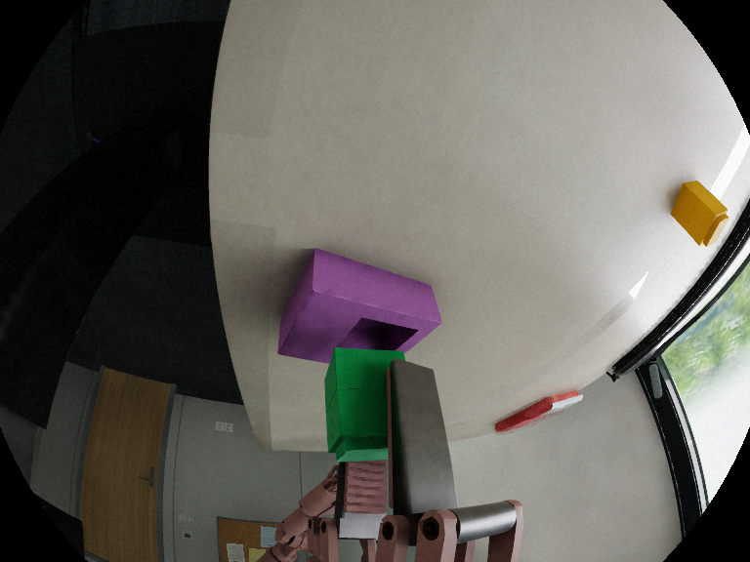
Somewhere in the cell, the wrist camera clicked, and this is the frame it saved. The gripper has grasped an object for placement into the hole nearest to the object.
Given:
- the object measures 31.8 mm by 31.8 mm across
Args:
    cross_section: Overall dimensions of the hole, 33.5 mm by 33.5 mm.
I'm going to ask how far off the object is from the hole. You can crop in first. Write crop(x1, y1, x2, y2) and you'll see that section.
crop(260, 250, 480, 470)
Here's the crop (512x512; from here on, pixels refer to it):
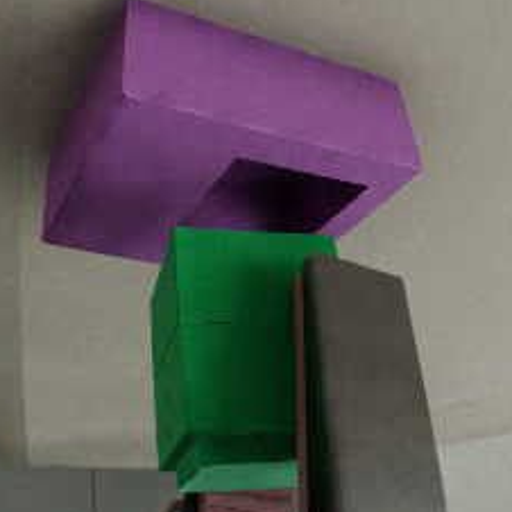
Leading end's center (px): (236, 272)
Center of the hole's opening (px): (268, 211)
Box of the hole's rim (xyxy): [171, 156, 369, 252]
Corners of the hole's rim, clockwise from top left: (236, 156), (369, 186), (292, 252), (171, 232)
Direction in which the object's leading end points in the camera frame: [-0.13, -0.68, 0.72]
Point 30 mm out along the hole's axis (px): (284, 335)
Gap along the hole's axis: 16.8 mm
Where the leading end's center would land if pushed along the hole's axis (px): (230, 203)
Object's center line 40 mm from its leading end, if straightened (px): (257, 463)
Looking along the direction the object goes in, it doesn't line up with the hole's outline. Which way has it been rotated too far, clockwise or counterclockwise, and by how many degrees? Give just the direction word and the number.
counterclockwise 13
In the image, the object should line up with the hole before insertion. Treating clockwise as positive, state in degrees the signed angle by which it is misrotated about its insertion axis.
-13°
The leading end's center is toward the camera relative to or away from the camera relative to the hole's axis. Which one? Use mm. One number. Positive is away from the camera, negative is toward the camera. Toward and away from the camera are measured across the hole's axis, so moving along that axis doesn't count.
-5.2
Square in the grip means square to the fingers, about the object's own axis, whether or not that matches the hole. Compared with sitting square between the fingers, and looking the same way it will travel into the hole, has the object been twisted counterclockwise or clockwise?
counterclockwise
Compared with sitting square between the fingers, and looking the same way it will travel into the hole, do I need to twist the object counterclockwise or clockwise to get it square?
clockwise
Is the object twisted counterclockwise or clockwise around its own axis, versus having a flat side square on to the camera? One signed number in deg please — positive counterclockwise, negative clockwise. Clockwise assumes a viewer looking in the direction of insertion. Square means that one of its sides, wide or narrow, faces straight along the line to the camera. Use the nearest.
-17
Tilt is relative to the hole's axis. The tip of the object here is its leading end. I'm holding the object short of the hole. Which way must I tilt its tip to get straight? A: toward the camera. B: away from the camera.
A
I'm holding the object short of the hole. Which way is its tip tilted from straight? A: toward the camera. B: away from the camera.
B
